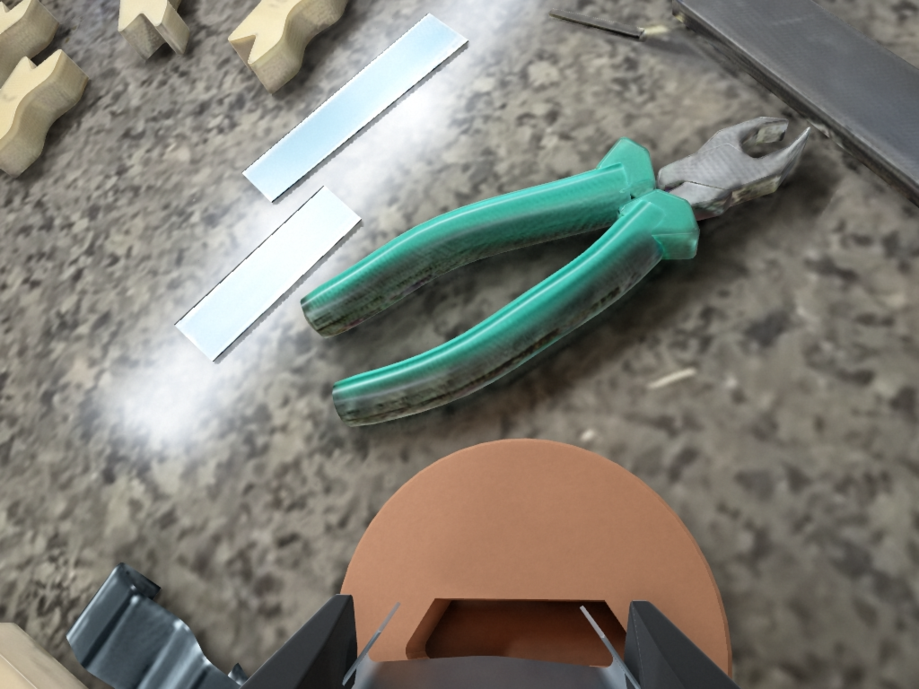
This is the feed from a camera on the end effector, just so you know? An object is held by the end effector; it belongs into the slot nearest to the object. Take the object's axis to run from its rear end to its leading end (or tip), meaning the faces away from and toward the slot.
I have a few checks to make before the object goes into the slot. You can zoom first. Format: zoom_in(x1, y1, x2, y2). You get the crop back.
zoom_in(240, 219, 710, 689)
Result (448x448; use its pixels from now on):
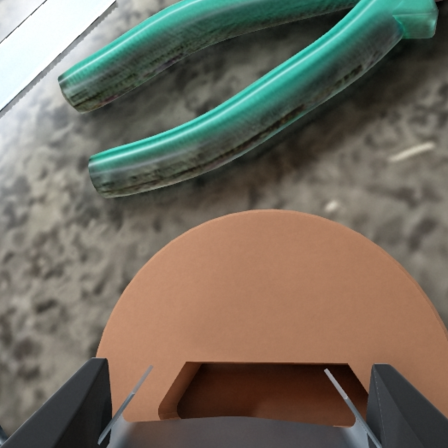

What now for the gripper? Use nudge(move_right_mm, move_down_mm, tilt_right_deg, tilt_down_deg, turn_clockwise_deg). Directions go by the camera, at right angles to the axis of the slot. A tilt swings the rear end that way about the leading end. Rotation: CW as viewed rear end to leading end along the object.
nudge(2.8, -0.4, -11, -12, 0)

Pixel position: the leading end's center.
(238, 397)

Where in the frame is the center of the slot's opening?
(264, 394)

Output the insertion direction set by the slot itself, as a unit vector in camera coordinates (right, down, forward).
[0.24, 0.38, 0.89]

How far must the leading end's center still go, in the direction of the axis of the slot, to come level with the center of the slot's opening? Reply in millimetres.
Hard to tell when looking along the axis: roughly 7 to 23 mm. A side view would settle it.

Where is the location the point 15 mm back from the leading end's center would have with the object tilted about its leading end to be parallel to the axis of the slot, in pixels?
(220, 399)

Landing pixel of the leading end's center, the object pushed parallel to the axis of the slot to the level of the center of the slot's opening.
(252, 396)
